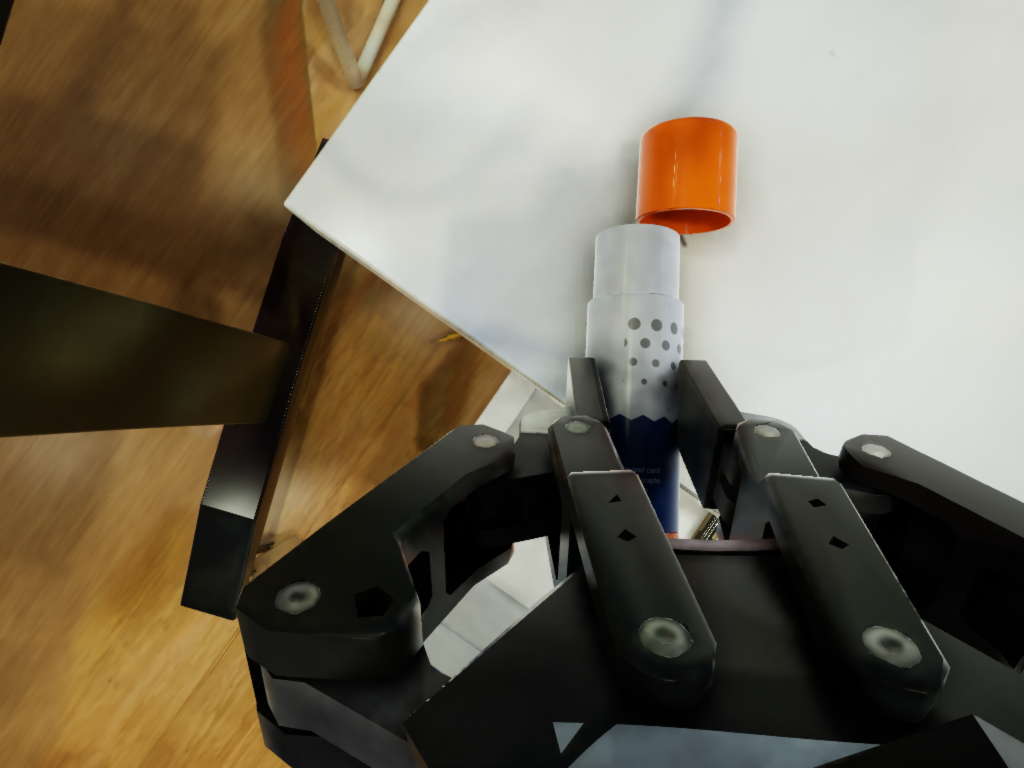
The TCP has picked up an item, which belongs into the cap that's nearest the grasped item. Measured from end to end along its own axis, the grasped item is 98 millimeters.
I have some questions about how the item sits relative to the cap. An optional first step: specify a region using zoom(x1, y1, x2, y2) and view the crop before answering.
zoom(380, 140, 770, 530)
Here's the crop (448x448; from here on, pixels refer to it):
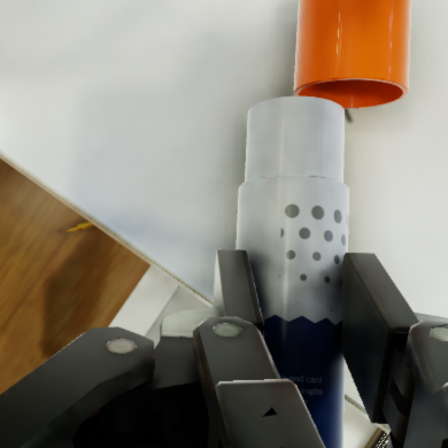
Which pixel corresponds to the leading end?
(295, 114)
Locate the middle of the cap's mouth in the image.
(349, 94)
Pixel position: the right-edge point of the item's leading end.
(344, 113)
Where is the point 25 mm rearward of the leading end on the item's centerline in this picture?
(292, 212)
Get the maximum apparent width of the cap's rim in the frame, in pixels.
105
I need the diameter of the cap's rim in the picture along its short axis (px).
28
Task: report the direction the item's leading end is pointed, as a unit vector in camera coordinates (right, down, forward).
[0.06, -0.99, 0.13]
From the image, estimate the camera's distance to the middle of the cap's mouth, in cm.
19.1 cm
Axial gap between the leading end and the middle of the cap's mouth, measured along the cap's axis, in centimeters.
0.48 cm
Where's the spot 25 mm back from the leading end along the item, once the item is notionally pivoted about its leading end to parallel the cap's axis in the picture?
(291, 214)
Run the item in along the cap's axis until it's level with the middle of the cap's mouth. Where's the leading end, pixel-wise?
(296, 94)
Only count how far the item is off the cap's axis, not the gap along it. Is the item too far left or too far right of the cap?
left
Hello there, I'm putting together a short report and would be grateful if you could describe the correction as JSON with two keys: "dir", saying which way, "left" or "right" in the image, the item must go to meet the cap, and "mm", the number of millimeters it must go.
{"dir": "right", "mm": 12.8}
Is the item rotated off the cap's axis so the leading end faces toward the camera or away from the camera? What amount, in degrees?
6 deg away
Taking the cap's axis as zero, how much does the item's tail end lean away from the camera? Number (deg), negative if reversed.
-6
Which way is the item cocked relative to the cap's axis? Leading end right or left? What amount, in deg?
1 deg left
